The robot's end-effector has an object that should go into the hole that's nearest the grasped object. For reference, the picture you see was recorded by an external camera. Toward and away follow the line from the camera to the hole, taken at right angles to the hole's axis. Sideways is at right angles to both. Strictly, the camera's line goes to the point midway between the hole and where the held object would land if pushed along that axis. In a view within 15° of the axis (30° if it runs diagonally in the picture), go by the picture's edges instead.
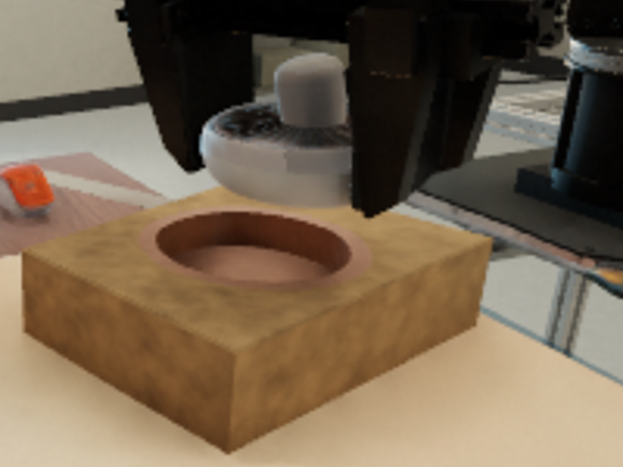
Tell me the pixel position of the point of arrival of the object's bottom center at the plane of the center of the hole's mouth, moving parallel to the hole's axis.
(295, 260)
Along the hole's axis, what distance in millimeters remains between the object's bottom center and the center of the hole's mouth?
19.5 mm
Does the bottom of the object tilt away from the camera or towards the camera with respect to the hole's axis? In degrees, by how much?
away, 1 degree
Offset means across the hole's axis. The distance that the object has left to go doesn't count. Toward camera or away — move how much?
8.5 mm away from the camera.
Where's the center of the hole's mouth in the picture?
(249, 243)
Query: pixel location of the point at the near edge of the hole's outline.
(244, 280)
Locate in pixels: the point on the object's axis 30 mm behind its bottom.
(313, 67)
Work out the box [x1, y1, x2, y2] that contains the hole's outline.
[155, 211, 351, 281]
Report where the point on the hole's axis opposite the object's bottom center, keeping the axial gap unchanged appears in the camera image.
(255, 174)
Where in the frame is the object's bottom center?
(302, 188)
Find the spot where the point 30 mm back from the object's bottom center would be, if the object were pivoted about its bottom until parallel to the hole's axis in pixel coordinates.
(315, 67)
